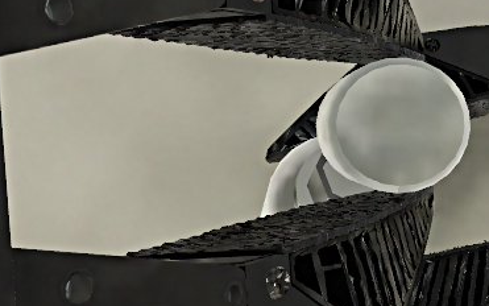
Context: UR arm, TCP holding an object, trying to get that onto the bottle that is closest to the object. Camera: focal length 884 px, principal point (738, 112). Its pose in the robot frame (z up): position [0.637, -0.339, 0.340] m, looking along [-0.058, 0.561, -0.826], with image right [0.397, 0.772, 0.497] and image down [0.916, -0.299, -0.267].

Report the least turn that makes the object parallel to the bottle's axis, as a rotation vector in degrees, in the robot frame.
[-6, -13, 0]

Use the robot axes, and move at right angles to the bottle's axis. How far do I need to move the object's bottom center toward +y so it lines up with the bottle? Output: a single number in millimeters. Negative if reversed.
-0.9

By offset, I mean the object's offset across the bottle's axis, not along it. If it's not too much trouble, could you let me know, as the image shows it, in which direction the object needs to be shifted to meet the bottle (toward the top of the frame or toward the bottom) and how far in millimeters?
Toward the bottom of the frame, 2.9 mm

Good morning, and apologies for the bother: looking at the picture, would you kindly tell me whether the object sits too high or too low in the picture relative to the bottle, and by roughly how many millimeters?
Too high, by 2.9 mm

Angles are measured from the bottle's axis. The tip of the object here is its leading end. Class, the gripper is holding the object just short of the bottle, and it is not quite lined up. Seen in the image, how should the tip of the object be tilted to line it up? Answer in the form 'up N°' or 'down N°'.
down 14°

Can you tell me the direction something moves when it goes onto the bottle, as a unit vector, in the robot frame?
[0.00, 0.00, -1.00]

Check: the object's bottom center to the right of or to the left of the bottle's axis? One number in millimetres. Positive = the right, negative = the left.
-0.5

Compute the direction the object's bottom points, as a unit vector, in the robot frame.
[-0.23, 0.10, -0.97]
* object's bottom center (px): (382, 126)
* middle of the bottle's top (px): (363, 167)
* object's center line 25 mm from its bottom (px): (401, 125)
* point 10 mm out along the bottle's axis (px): (369, 158)
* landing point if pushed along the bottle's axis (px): (363, 156)
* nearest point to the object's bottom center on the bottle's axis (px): (383, 138)
